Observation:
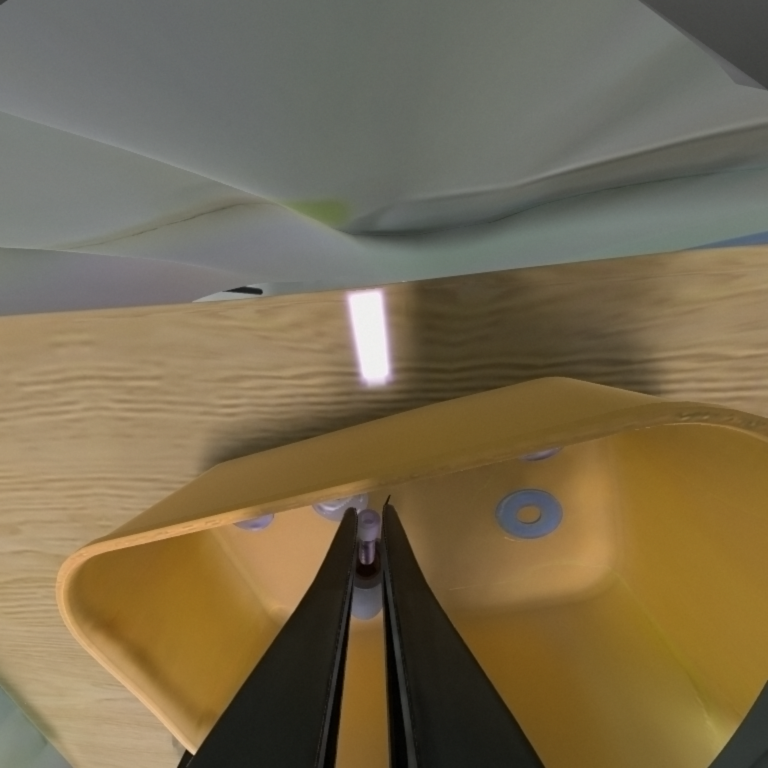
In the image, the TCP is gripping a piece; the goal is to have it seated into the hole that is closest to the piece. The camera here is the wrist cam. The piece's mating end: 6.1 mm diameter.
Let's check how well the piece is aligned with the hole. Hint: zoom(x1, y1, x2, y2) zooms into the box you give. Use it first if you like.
zoom(310, 490, 410, 590)
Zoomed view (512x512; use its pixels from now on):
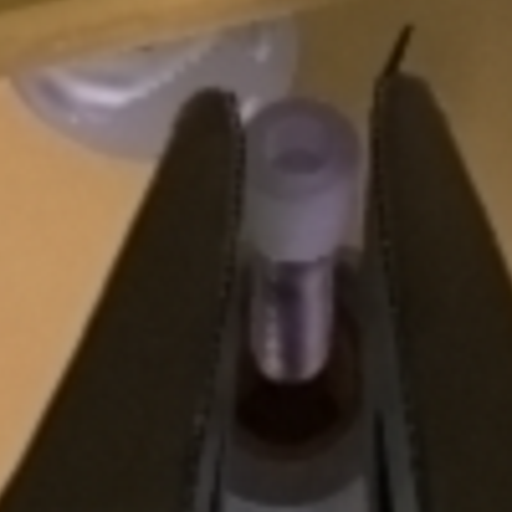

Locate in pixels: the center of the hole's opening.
(289, 367)

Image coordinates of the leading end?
(290, 346)

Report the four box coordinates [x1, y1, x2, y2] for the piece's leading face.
[252, 308, 328, 386]

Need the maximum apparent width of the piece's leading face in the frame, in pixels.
78 px

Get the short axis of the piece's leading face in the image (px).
74 px

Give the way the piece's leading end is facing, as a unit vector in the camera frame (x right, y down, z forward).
[-0.05, 0.93, 0.36]

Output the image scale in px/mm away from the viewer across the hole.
13.5

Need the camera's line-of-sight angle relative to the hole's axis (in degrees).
25°

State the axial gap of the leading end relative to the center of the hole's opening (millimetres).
3.4 mm

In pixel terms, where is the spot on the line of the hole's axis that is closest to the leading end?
(289, 346)

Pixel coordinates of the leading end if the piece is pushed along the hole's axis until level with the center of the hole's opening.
(290, 368)

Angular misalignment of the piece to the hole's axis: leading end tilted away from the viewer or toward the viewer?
toward

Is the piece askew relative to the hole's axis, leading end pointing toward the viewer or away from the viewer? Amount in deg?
toward, 8°

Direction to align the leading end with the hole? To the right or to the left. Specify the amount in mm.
left, 0.1 mm

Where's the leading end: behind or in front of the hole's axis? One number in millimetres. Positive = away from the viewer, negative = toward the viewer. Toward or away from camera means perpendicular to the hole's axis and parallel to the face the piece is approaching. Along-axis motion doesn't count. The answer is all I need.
0.0
